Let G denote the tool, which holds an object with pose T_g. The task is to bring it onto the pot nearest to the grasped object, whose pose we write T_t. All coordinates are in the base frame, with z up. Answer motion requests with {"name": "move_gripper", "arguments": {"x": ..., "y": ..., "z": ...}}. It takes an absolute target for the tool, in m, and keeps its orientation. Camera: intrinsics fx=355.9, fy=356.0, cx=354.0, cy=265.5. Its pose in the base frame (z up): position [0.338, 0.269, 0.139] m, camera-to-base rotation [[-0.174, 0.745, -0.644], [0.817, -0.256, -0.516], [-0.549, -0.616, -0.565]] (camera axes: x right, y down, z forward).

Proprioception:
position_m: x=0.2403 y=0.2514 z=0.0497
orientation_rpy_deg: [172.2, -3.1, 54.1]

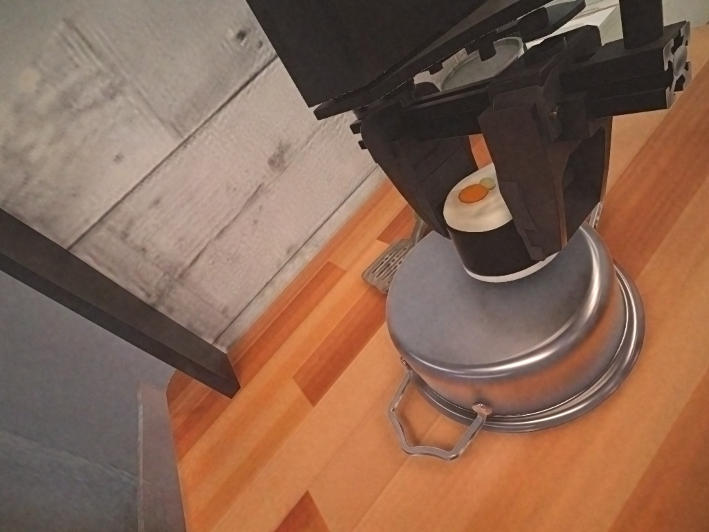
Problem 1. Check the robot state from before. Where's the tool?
x=0.2403 y=0.2514 z=0.0497
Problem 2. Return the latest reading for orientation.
[172.2, -3.1, 54.1]
